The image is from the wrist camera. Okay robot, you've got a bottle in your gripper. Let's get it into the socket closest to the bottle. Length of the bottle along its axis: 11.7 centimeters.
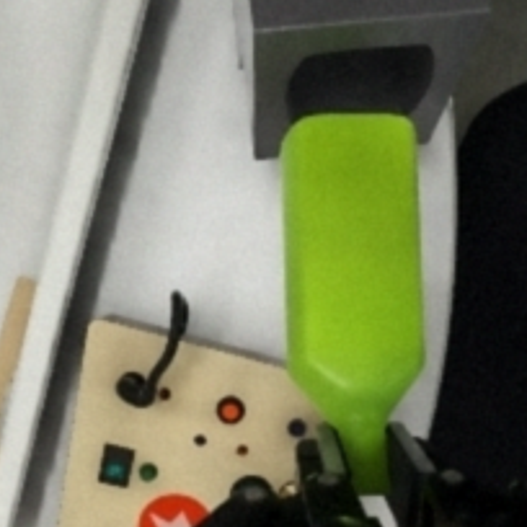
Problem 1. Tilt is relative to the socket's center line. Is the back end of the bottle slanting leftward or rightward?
It slants leftward.
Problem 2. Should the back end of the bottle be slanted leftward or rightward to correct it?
It should be slanted rightward.
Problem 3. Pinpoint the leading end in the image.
[346, 146]
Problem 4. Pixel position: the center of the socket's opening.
[357, 91]
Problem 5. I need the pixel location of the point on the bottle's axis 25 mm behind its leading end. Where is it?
[349, 217]
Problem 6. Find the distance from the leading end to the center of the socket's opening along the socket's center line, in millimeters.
16.3
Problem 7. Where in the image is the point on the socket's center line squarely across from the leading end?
[364, 137]
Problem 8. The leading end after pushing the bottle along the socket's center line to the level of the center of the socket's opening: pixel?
[340, 101]
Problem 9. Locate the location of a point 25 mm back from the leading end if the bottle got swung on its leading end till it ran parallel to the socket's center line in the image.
[356, 216]
